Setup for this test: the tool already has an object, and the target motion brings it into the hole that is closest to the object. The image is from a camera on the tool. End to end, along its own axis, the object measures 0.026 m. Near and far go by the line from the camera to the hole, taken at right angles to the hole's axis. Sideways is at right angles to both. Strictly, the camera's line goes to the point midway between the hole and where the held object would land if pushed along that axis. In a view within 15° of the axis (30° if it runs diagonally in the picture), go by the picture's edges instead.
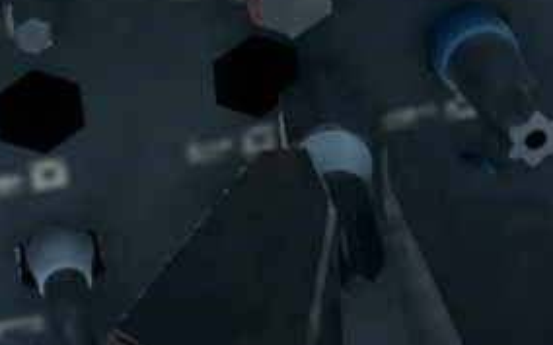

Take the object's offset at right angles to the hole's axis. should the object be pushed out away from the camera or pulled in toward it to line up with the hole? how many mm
pulled in toward the camera, 3.4 mm

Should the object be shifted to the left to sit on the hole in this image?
Yes

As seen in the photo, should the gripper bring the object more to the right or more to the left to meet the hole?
It should bring it more to the left.

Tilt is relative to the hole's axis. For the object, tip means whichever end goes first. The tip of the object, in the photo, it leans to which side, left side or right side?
right

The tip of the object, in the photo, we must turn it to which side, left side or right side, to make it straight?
left

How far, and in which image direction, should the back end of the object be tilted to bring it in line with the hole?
7° to the right

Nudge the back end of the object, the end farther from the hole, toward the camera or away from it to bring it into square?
Away from it
